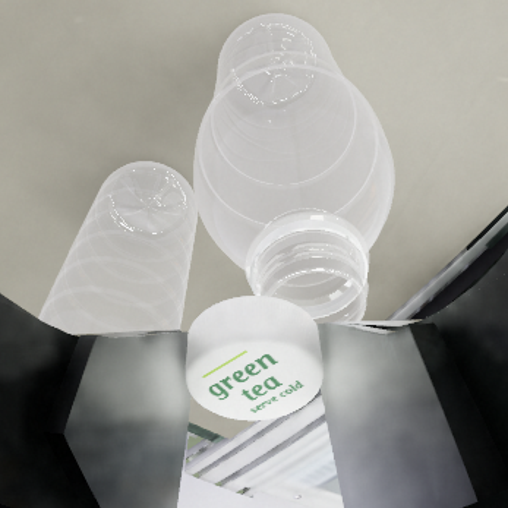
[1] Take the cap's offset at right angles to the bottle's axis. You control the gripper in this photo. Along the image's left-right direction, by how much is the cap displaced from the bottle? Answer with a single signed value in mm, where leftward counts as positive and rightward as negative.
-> +15 mm
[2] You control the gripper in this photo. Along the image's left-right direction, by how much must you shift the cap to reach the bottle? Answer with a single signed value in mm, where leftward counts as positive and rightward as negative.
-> -15 mm
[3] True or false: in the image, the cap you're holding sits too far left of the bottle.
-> True
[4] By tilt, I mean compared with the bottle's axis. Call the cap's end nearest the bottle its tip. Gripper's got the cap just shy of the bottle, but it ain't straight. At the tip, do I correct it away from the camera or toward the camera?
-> Away
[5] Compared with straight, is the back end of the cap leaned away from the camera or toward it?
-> Away from the camera
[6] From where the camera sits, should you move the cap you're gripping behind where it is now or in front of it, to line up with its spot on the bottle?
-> In front
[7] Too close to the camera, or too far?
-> Too far.
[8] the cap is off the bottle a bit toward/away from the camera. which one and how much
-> away, 5 mm
